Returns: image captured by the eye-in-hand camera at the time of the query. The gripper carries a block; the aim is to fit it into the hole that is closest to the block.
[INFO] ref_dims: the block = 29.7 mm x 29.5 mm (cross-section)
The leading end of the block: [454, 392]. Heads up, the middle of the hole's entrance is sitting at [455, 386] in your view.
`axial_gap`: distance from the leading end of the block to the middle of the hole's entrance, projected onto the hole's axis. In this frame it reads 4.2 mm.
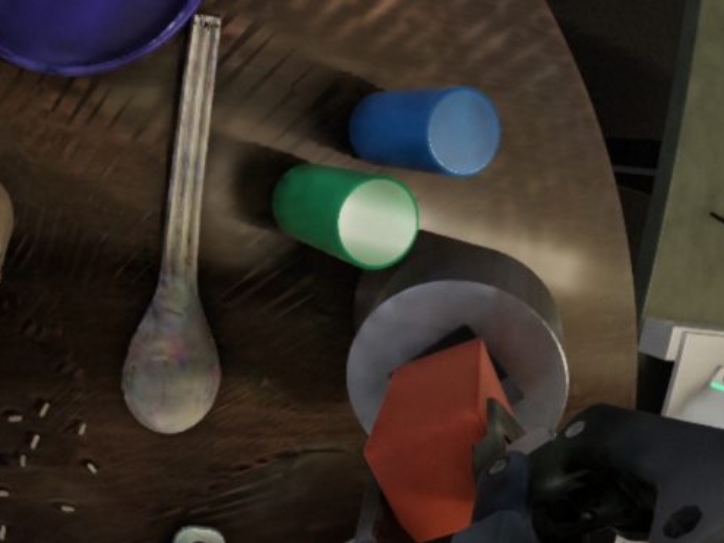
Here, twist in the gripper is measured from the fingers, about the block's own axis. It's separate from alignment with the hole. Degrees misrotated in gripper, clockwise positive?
+14°

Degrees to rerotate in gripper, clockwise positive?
-14°

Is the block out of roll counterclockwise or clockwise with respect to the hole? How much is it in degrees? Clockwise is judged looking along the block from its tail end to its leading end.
15° clockwise

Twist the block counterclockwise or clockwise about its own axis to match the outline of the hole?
counterclockwise

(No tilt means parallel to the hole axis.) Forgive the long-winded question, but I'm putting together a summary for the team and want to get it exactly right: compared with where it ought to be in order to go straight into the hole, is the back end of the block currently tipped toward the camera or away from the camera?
Toward

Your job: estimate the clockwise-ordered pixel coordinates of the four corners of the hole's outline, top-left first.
[386, 375], [465, 322], [526, 397], [446, 445]

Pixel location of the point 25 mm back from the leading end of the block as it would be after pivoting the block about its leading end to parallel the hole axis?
[446, 432]

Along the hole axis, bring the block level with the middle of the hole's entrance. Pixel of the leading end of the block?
[455, 386]

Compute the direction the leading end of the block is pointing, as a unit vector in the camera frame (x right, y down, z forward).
[0.07, -0.11, 0.99]

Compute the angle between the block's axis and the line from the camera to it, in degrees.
22

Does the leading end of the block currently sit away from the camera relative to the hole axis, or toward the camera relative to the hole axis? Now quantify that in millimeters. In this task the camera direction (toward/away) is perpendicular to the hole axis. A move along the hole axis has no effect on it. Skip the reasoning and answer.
0.0 mm
